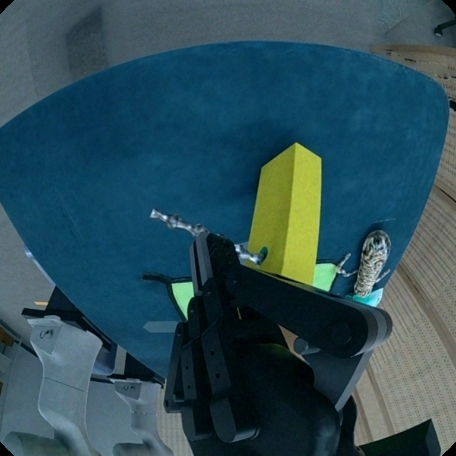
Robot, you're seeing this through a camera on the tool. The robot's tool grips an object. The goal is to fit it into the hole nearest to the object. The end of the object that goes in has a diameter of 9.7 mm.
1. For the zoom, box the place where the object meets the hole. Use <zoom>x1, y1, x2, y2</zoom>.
<zoom>210, 220, 310, 320</zoom>
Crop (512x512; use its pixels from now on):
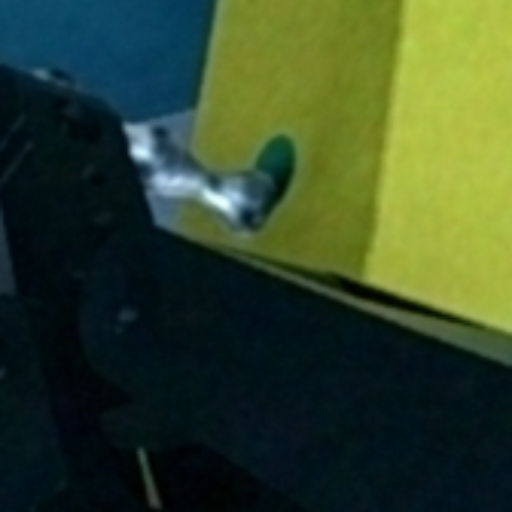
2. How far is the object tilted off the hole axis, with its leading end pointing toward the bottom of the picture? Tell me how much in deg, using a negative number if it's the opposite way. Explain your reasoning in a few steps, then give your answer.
Leading end at [255, 206]
20 mm back along its center line: [142, 158]
If it were straight, that would be at [133, 172]
The difference has a component of 15.5 px toward the top of the picture
At about 7.4 px/mm, that's 15.5 / 7.4 = 2.1 mm
Its back end leans asin(2.1 / 20) = 6° that way, so its leading end points toward the bottom of the picture
Answer: +6
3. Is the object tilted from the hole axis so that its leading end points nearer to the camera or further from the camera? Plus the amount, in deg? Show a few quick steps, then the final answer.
If it were straight, the object would be seen about 59° from end-on
It's seen about 55° from end-on
Its back end leans 59 - 55 = 4° nearer to the camera, so its leading end points further from the camera
Answer: further, 4°
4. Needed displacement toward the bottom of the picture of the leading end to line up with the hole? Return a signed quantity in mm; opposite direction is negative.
-5.5
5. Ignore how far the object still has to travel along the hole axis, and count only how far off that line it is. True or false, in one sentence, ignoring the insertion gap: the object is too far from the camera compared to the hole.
False, it is not too far from the camera.
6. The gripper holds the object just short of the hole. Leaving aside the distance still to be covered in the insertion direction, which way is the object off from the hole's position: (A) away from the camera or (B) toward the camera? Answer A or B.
B
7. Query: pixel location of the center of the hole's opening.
[272, 172]
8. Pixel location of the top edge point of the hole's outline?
[282, 139]
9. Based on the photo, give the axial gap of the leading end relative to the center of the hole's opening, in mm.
7.2 mm
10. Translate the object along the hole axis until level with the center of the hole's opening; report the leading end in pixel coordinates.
[295, 217]
